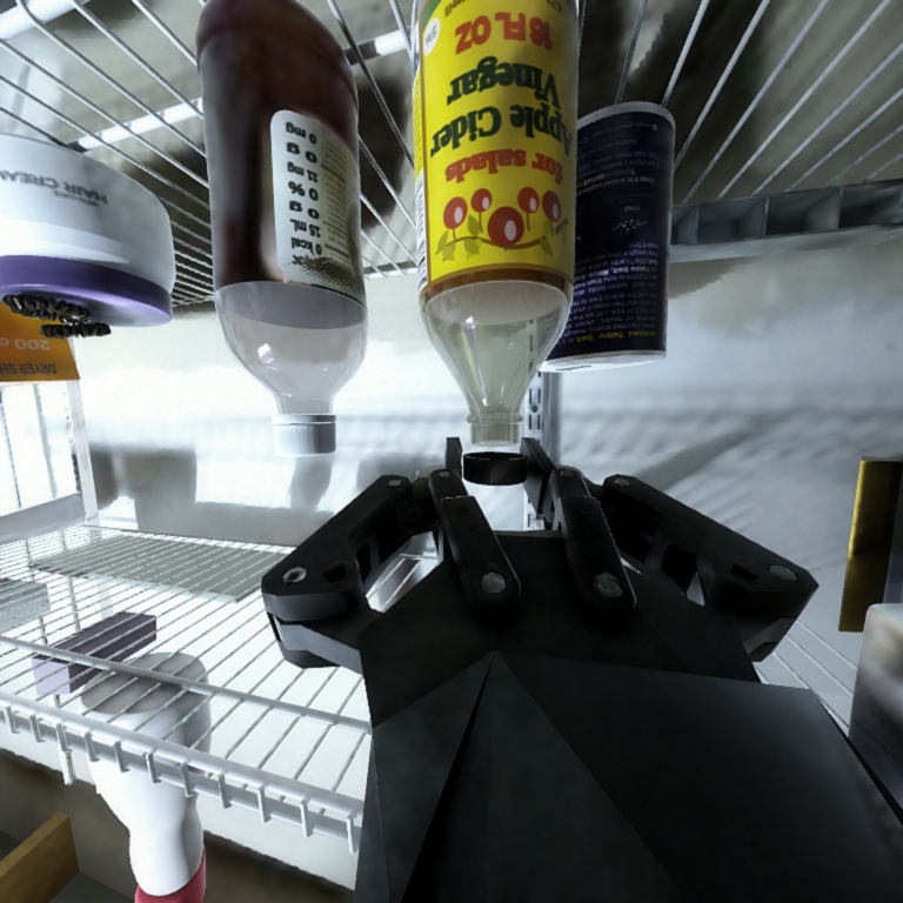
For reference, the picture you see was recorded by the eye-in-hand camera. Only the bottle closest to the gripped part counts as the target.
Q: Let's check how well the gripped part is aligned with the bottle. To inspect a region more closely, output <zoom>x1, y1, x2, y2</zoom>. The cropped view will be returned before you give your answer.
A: <zoom>410, 410, 530, 530</zoom>
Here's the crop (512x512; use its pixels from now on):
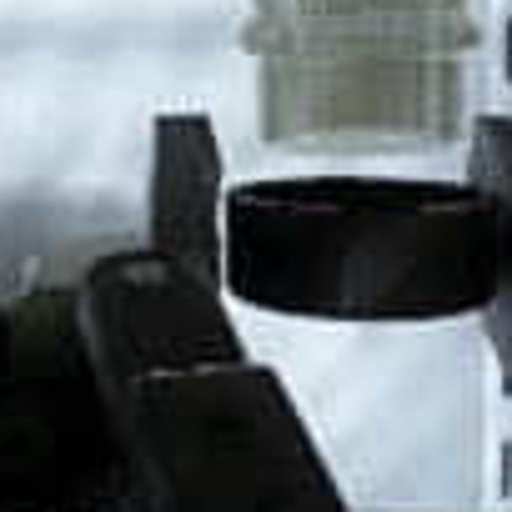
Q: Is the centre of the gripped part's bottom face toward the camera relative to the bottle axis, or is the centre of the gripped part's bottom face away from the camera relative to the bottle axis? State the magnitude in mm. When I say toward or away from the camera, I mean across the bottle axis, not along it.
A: Unclear from this view: somewhere between 20.0 mm toward and 4.0 mm away. I'd look again from closer, or from another side.
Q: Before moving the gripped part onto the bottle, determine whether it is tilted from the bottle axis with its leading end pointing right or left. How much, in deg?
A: right, 1°
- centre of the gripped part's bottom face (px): (361, 191)
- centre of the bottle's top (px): (359, 146)
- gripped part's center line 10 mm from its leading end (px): (359, 281)
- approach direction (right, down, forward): [-0.02, -0.99, -0.12]
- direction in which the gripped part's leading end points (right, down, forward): [0.00, -0.99, -0.12]
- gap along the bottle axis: 4.1 mm
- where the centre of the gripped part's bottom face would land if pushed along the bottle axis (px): (361, 154)
